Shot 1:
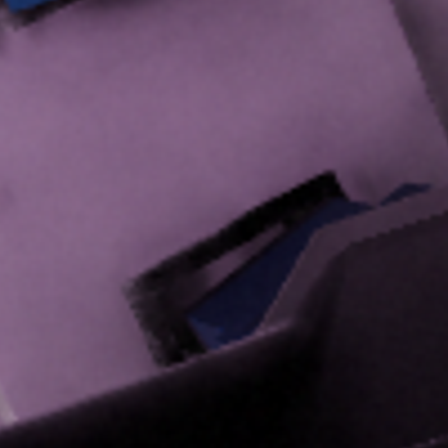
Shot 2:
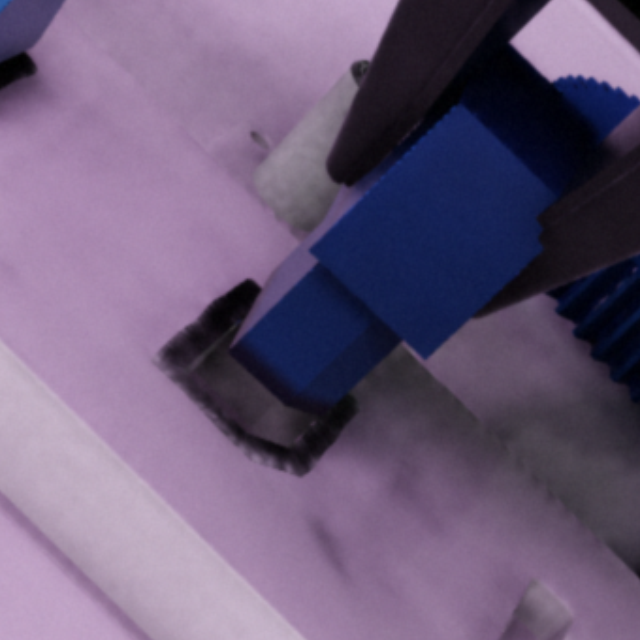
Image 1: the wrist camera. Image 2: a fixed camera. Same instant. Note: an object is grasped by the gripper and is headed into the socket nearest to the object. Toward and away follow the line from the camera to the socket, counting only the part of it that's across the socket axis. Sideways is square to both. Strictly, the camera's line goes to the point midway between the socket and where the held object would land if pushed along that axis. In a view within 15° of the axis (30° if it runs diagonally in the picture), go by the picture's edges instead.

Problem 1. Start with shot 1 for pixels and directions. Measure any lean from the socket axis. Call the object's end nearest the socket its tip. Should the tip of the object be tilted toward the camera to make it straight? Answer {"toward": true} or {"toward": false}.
{"toward": false}

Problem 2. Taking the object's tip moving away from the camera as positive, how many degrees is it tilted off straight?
-2.4°

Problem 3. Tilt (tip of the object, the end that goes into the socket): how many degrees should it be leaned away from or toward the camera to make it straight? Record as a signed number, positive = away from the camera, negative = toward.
2.4°
